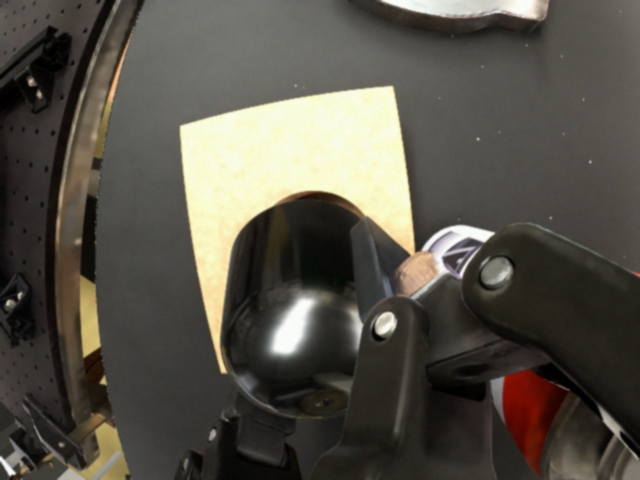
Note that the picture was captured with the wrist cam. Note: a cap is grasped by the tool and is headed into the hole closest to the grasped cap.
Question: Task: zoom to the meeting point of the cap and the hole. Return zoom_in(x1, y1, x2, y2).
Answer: zoom_in(140, 110, 460, 430)
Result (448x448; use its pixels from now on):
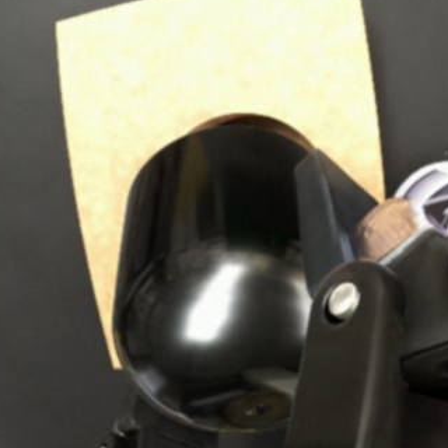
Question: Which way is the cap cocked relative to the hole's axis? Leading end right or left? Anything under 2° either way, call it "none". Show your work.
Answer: Leading end at (230, 218)
50 mm back along its center line: (254, 397)
If it were straight, that would be at (175, 290)
The difference has a component of 67.4 px right
At about 6.24 px/mm, that's 67.4 / 6.24 = 10.8 mm
Its rear end leans asin(10.8 / 50) = 12° that way, so its leading end points left
Answer: left
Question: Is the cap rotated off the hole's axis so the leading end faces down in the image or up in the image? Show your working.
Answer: Leading end at (230, 218)
50 mm back along its center line: (254, 397)
If it were straight, that would be at (175, 290)
The difference has a component of 122.6 px down in the image
At about 5.37 px/mm, that's 122.6 / 5.37 = 22.8 mm
Its rear end leans asin(22.8 / 50) = 27° that way, so its leading end points up in the image
Answer: up
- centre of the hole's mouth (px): (243, 204)
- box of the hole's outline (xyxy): [156, 113, 333, 288]
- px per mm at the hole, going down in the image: 3.2
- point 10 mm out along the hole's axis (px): (238, 210)
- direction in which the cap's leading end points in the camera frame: [-0.12, -0.57, 0.82]
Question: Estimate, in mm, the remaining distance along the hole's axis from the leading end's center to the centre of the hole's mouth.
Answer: Hard to tell from nearly end-on: about 13 to 28 mm. A side view would help.
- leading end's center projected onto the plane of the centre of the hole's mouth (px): (242, 203)
